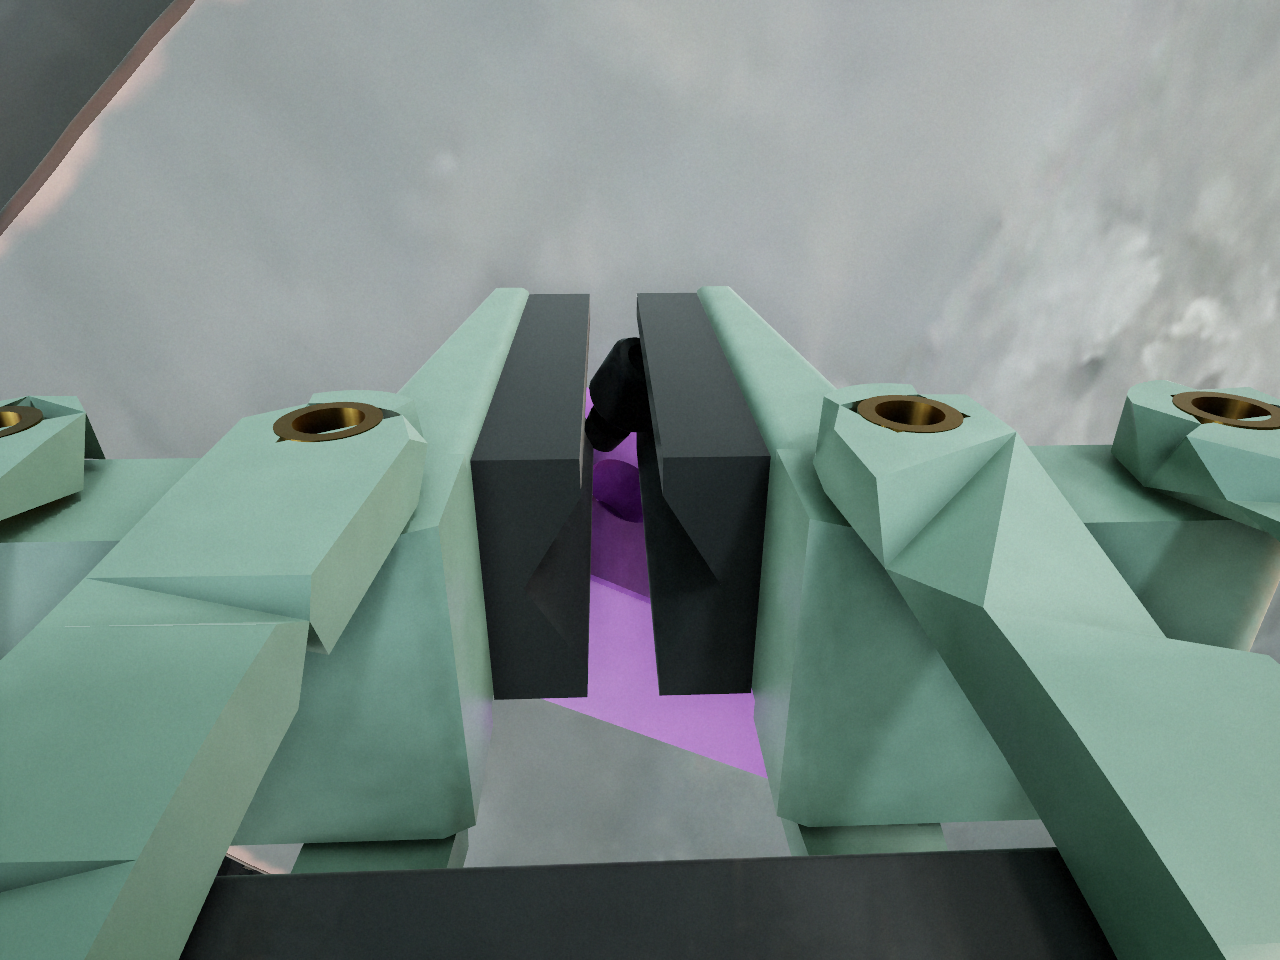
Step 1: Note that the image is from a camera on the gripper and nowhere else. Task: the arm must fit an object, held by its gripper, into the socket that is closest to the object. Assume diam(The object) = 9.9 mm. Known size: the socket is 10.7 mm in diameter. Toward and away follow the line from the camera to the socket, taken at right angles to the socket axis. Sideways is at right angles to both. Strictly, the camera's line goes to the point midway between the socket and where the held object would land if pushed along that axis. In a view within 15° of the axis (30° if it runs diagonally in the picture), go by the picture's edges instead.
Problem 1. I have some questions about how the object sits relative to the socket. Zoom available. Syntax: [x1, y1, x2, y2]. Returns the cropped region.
[400, 340, 660, 600]
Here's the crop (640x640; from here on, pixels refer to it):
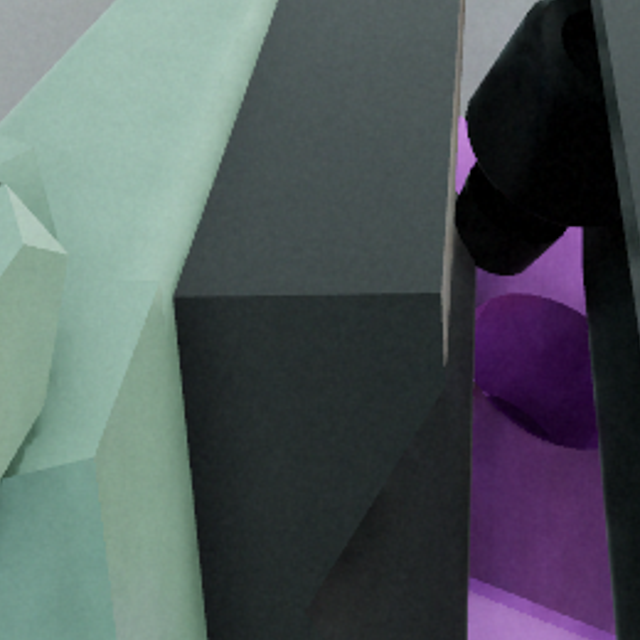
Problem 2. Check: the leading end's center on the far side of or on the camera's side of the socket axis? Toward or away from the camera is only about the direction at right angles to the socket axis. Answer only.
far side
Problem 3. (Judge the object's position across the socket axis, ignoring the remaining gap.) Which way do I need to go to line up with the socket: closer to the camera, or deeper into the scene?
Closer to the camera.
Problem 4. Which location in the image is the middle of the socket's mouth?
[554, 369]
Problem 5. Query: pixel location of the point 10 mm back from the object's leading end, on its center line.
[577, 117]
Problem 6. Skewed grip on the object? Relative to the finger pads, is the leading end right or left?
left
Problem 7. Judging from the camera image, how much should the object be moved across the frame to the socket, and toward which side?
6.8 mm toward the right
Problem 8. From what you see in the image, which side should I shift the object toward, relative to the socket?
The right
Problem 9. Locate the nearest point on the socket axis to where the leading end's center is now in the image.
[582, 330]
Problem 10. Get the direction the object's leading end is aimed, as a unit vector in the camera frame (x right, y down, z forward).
[-0.49, 0.60, 0.63]
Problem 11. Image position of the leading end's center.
[486, 243]
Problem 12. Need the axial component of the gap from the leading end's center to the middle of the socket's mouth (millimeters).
3.4
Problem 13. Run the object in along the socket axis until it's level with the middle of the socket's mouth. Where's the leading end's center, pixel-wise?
[460, 284]
